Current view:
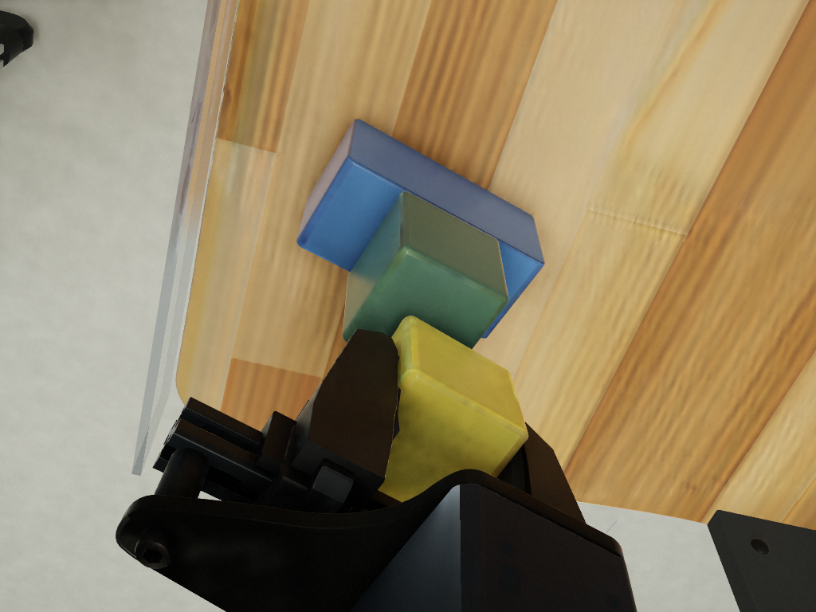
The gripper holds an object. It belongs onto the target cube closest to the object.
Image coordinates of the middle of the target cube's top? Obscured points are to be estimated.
(424, 321)
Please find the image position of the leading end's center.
(426, 391)
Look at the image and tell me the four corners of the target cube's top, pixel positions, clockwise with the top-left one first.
(403, 245), (512, 301), (443, 390), (339, 342)
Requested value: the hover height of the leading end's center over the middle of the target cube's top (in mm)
9
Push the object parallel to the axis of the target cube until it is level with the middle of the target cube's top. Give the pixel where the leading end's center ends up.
(425, 368)
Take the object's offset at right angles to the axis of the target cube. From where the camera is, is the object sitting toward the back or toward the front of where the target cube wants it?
back
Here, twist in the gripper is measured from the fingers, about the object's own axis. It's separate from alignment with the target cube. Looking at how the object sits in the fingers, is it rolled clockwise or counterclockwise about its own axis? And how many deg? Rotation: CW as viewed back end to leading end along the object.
1 degree clockwise
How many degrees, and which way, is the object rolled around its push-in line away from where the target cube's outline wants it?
2° clockwise.
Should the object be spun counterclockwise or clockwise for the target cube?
Counterclockwise
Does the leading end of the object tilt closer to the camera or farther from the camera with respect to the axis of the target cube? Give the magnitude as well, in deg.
11 degrees farther
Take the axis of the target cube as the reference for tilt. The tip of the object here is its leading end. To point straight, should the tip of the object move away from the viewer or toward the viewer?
toward
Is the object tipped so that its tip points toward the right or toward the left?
Its tip points toward the left.
